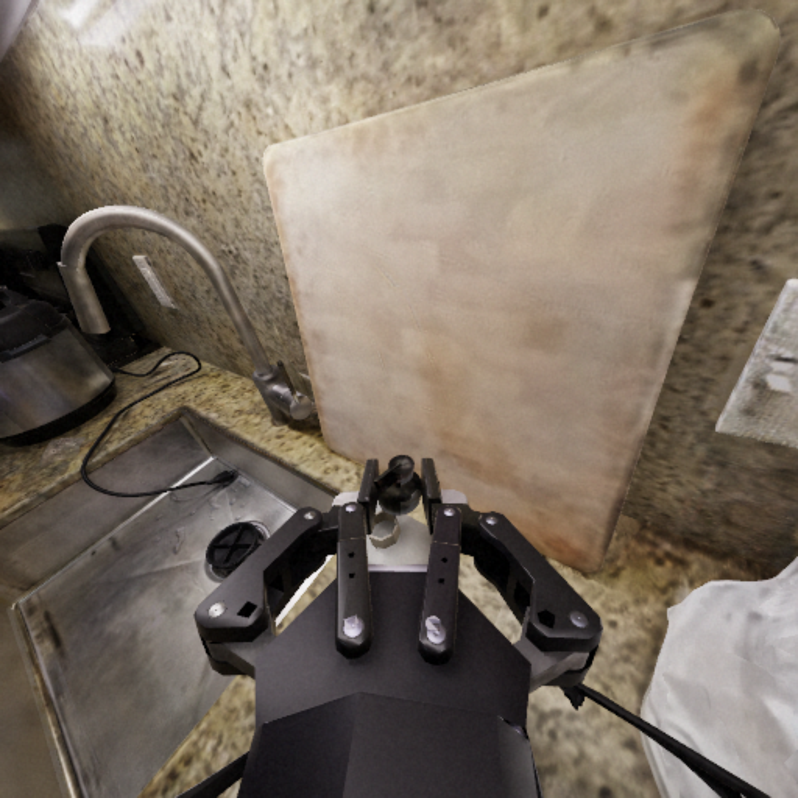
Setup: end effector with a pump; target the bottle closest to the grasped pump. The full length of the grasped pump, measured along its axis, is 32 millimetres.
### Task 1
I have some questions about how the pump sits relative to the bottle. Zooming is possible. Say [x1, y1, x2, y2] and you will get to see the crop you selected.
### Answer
[300, 440, 460, 600]
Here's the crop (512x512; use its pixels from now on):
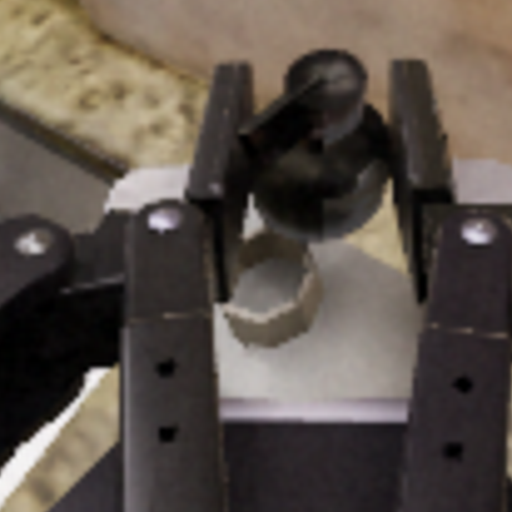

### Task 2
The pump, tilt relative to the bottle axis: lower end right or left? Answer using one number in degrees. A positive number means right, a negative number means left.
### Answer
-11

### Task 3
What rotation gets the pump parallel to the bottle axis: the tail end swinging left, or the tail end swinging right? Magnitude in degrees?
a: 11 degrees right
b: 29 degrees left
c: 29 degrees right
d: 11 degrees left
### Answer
d

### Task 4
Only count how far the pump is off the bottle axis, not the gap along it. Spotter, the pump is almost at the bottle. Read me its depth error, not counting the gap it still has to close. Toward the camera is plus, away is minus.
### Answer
-9.0 mm

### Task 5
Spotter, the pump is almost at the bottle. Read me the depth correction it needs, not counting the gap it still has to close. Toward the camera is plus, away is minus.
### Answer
+9.0 mm

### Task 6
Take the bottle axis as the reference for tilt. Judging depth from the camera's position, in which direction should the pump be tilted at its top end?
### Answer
Away from the camera's position

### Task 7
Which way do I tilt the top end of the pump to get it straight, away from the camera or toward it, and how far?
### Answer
Away from the camera, 4 degrees
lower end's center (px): (319,187)
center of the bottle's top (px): (263,271)
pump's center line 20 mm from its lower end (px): (323,117)
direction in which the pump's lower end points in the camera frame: [-0.03, 0.79, 0.61]
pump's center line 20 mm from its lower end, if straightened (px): (300,117)
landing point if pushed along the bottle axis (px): (324,206)
